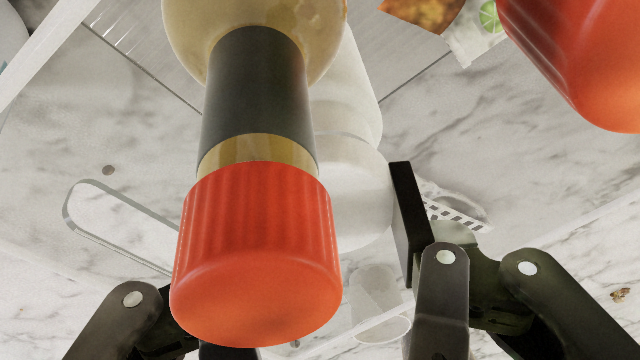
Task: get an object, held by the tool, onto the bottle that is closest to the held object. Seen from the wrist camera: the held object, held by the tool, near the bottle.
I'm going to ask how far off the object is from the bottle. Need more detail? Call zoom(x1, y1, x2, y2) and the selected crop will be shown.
zoom(200, 50, 420, 270)
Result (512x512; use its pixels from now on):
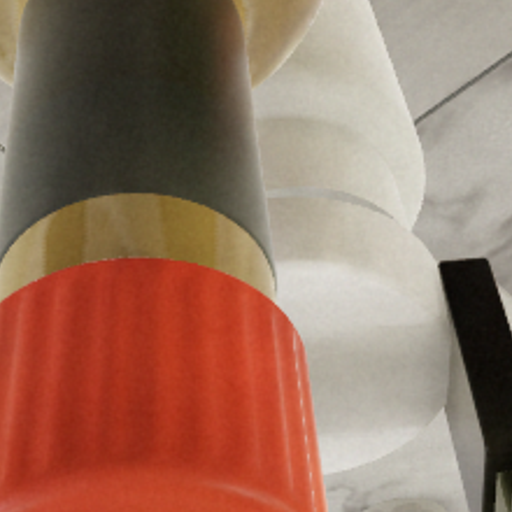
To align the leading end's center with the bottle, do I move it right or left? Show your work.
Leading end at (288, 314), bottle at (290, 291)
Gap along the axis ≈ 6.6 mm
Pushed straight on, it lands at (283, 284)
Its miss has a component of 6.0 px left
Scale that way ≈ 6.48 px/mm
Offset = 6.0 / 6.48 = 0.9 mm
So: right
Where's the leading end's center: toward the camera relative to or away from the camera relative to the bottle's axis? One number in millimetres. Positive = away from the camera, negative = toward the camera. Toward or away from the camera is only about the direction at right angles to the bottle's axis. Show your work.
Leading end at (288, 314), bottle at (290, 291)
Gap along the axis ≈ 6.6 mm
Pushed straight on, it lands at (283, 284)
Its miss has a component of 8.4 px toward the camera
Scale that way ≈ 4.69 px/mm
Offset = 8.4 / 4.69 = 1.8 mm
So: -1.8
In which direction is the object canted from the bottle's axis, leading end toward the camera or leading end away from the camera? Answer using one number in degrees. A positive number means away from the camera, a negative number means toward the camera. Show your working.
Leading end at (288, 314)
10 mm back along its center line: (291, 365)
If it were straight, that would be at (296, 363)
The difference has a component of 1.0 px away from the camera
At about 4.72 px/mm, that's 1.0 / 4.72 = 0.2 mm
Its rear end leans asin(0.2 / 10) = 1° that way, so its leading end points toward the camera
So: -1
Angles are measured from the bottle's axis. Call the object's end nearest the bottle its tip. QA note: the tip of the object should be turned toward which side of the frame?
Left
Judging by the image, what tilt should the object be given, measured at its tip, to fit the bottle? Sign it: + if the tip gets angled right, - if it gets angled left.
-4°
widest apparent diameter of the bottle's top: 265 px
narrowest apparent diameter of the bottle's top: 189 px
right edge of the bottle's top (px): (420, 270)
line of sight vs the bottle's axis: 44°
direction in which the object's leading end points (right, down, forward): [-0.05, -0.71, 0.70]
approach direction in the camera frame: [-0.11, -0.69, 0.72]
